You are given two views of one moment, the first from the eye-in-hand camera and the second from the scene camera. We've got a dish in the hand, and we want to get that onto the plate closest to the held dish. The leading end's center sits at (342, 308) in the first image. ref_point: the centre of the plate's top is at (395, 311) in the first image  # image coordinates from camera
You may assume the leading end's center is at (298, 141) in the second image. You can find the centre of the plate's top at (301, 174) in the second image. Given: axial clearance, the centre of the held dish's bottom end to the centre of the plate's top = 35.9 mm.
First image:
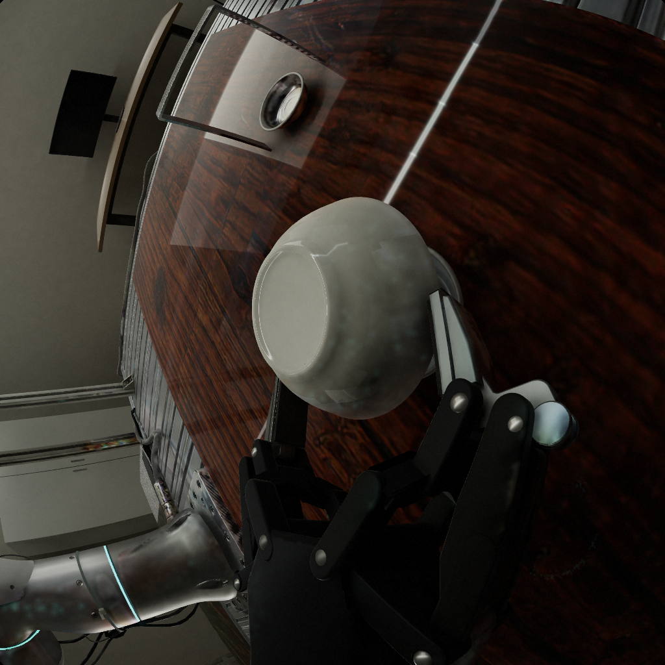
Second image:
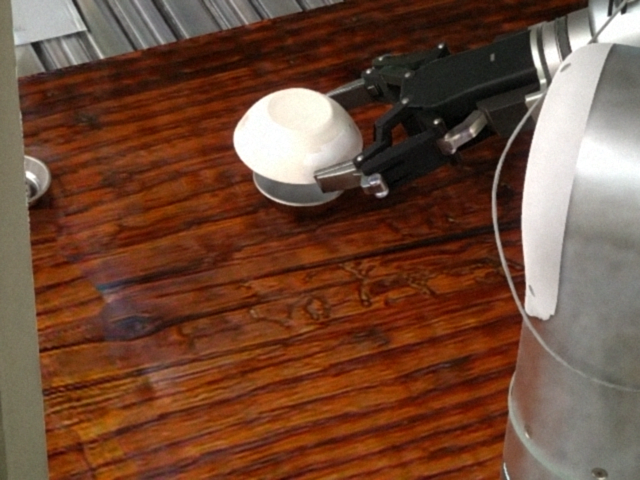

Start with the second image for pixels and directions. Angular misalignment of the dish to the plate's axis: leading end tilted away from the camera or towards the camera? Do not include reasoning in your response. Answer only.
away
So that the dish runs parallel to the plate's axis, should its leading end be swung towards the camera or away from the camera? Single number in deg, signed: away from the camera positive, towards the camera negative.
-3
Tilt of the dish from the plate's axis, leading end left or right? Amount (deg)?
0°
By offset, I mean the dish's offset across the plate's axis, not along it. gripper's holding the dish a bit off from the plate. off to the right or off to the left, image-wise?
to the left
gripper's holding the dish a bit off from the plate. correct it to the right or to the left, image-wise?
to the right
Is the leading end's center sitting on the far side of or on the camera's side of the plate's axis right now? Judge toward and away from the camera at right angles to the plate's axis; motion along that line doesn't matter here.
camera's side
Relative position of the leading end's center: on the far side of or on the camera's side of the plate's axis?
camera's side
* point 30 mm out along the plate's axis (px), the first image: (360, 311)
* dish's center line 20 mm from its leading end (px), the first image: (308, 309)
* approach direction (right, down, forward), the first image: [0.69, -0.05, 0.73]
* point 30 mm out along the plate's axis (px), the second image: (302, 144)
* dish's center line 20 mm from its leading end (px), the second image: (298, 121)
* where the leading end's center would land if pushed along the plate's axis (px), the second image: (297, 177)
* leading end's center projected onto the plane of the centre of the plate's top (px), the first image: (387, 309)
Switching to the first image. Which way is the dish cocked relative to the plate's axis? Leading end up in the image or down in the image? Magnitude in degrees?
1° up
